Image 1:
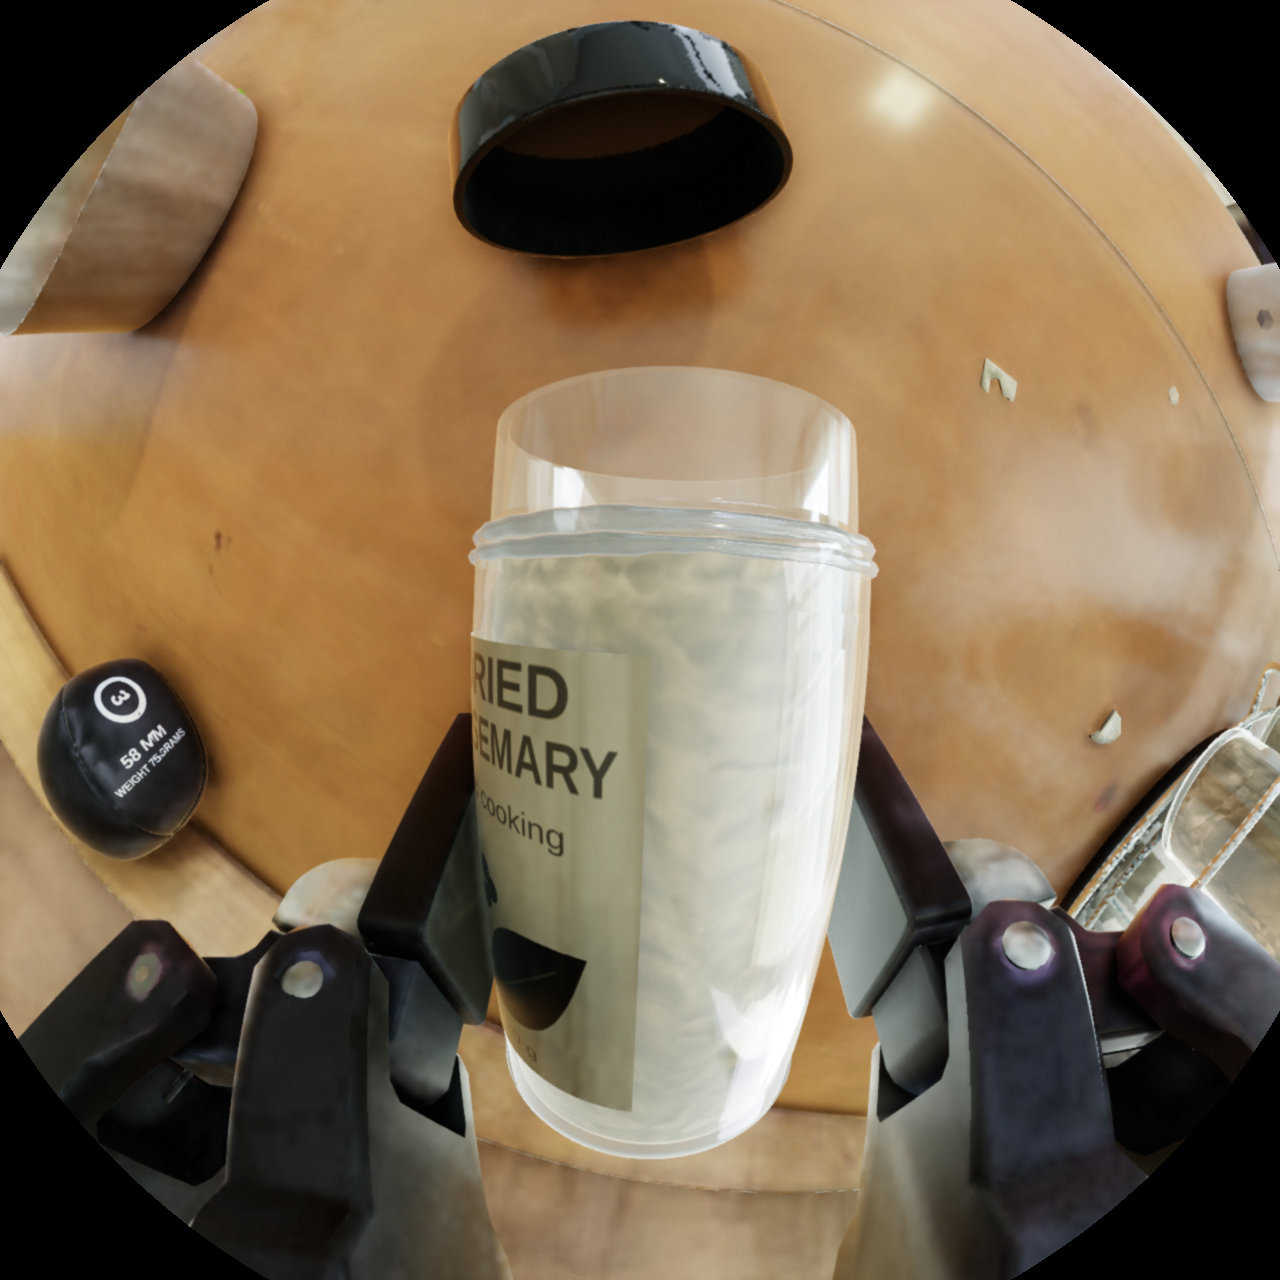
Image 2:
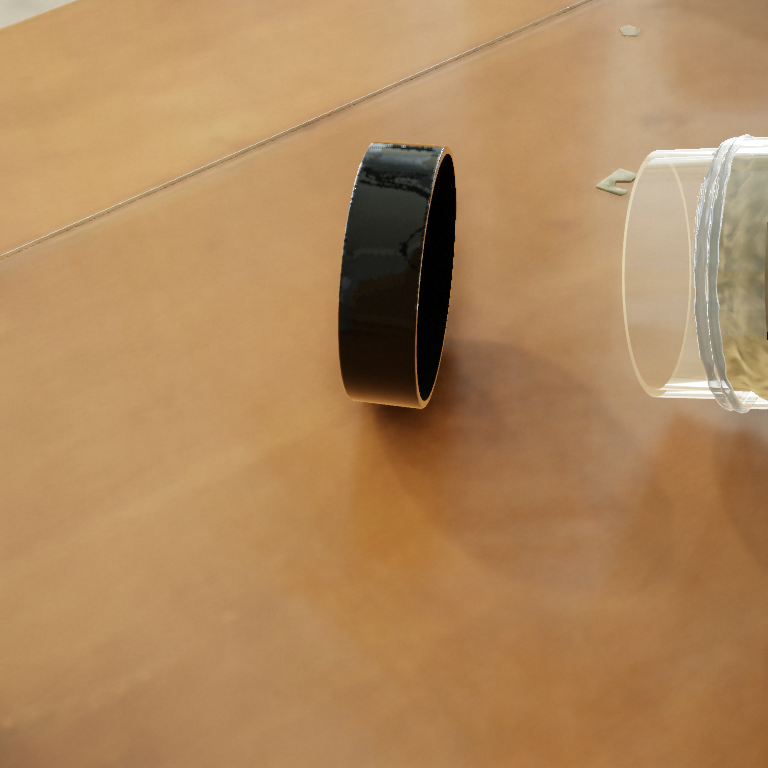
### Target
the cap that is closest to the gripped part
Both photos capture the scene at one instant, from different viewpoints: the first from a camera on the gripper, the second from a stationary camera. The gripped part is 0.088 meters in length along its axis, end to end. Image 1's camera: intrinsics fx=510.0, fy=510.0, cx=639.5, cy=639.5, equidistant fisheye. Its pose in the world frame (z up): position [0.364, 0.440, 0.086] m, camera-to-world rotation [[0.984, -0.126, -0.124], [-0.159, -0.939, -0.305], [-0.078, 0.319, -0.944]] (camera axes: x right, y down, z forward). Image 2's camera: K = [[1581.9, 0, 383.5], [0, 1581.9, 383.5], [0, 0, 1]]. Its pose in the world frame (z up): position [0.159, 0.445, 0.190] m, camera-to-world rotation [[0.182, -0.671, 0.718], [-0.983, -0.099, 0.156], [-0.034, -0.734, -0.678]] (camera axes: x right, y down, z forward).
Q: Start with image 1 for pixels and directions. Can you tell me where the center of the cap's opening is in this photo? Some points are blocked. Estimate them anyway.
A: (625,191)
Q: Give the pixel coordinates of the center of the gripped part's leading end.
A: (676,442)
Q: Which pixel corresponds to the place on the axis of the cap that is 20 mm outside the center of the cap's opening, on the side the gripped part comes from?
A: (650,320)
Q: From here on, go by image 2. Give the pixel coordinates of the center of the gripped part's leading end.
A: (659,274)
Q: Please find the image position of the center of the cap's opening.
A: (437,278)
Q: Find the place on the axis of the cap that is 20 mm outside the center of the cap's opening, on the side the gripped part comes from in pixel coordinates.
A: (556,289)
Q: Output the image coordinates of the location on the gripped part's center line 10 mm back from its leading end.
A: (720,274)
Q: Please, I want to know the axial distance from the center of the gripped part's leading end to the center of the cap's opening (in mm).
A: 36.5 mm
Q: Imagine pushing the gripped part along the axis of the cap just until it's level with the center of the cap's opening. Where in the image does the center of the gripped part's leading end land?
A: (437,253)
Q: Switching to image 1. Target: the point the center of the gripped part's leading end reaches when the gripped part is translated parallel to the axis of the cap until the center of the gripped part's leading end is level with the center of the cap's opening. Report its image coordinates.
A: (626,172)
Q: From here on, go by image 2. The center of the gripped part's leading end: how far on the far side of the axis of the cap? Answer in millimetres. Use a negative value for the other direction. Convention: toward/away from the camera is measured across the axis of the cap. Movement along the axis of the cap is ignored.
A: -2.5
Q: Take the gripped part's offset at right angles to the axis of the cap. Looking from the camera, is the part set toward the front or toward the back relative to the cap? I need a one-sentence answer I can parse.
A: It is set toward the front.
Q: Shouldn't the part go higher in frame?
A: No
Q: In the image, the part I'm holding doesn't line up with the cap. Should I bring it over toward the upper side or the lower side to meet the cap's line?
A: lower
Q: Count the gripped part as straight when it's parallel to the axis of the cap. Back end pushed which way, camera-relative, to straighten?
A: Away from the camera.
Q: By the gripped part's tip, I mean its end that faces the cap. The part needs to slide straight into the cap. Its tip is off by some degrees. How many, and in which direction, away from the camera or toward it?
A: 17 degrees, away from the camera.
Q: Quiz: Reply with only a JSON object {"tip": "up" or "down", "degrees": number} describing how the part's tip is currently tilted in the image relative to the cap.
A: {"tip": "down", "degrees": 5}
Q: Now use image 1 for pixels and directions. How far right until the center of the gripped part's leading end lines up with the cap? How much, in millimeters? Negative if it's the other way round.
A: -0.5
